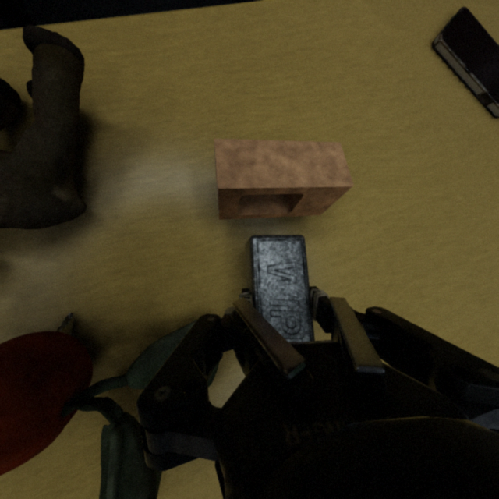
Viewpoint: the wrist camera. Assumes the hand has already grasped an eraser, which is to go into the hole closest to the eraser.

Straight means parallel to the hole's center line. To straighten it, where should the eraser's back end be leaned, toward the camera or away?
It should be leaned toward the camera.

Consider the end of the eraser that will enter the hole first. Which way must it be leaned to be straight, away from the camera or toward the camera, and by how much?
Away from the camera, 5.8°
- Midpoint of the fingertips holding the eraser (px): [277, 296]
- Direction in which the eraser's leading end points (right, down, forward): [-0.05, -0.99, 0.15]
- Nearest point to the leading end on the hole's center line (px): [272, 230]

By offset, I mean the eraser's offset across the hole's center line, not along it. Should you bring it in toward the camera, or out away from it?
In toward the camera

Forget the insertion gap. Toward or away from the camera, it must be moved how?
Toward the camera
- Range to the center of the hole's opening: 16.1 cm

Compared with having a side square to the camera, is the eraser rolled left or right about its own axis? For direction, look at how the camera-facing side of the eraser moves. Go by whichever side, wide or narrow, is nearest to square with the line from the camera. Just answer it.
Right

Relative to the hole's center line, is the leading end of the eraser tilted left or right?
Right

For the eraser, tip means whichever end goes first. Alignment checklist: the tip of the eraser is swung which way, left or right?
right
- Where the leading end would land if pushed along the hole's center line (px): [269, 215]
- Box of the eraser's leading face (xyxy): [245, 233, 304, 241]
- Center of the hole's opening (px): [268, 205]
